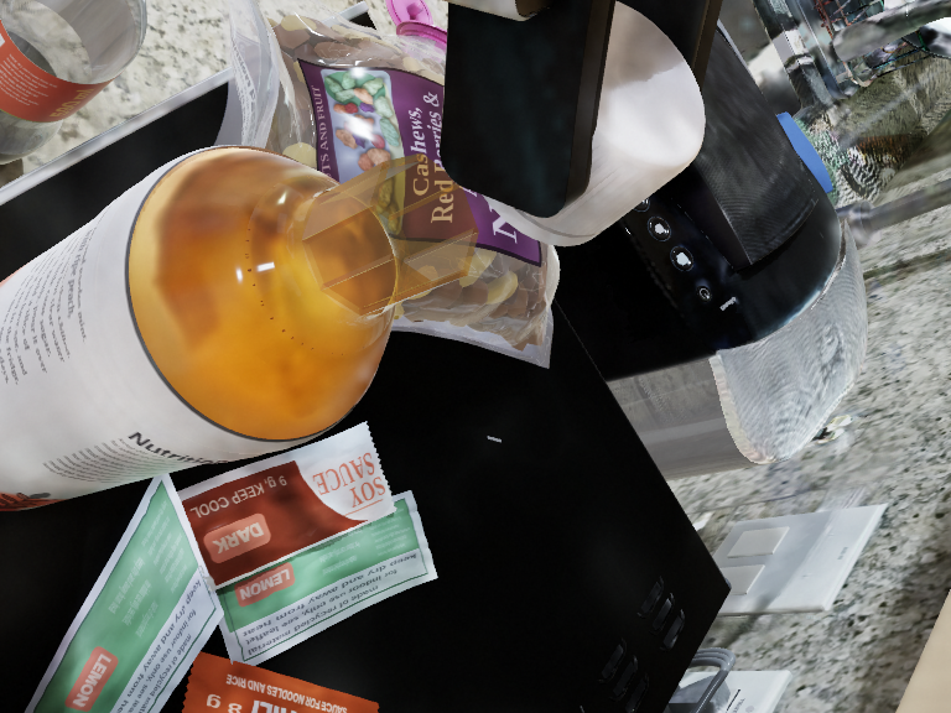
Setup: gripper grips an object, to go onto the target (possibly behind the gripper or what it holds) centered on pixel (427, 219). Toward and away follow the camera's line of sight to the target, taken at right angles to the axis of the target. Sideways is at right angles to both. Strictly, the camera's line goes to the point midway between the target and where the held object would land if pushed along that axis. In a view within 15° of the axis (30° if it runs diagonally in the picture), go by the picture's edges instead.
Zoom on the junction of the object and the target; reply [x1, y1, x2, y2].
[300, 0, 850, 550]
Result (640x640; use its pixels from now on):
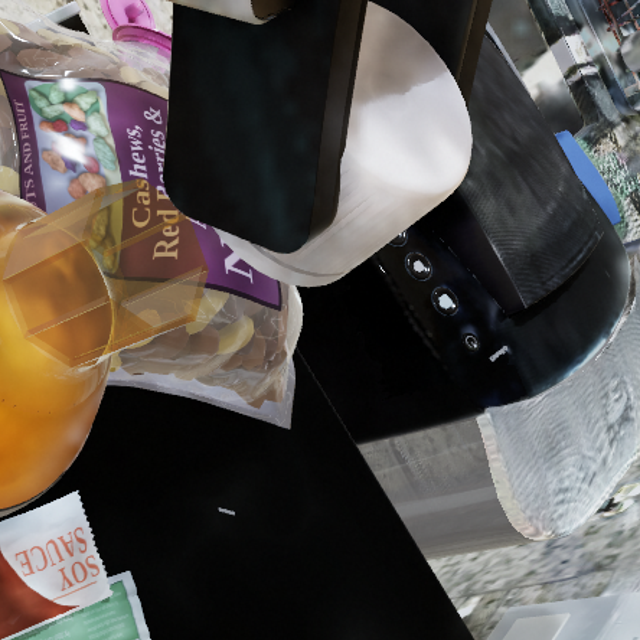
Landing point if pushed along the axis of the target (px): (144, 251)
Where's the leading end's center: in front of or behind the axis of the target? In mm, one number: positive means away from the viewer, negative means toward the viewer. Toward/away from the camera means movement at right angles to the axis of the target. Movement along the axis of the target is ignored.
-0.5
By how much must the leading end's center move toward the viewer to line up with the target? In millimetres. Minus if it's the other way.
-0.5
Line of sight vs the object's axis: 50 deg
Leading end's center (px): (278, 188)
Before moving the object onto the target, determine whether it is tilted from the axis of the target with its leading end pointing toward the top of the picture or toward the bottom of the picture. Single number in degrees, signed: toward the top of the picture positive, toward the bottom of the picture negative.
-12
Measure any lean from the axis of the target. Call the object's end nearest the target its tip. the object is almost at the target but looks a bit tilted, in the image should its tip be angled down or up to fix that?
its tip should be angled up.
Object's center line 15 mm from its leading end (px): (345, 130)
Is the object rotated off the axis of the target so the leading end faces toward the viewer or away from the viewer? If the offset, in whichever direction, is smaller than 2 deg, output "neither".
Away
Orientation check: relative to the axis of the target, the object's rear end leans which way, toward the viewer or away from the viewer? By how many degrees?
Toward, 3 deg
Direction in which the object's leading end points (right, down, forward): [-0.54, 0.38, 0.75]
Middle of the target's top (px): (148, 255)
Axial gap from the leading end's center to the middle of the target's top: 28.8 mm
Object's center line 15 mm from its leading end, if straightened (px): (360, 149)
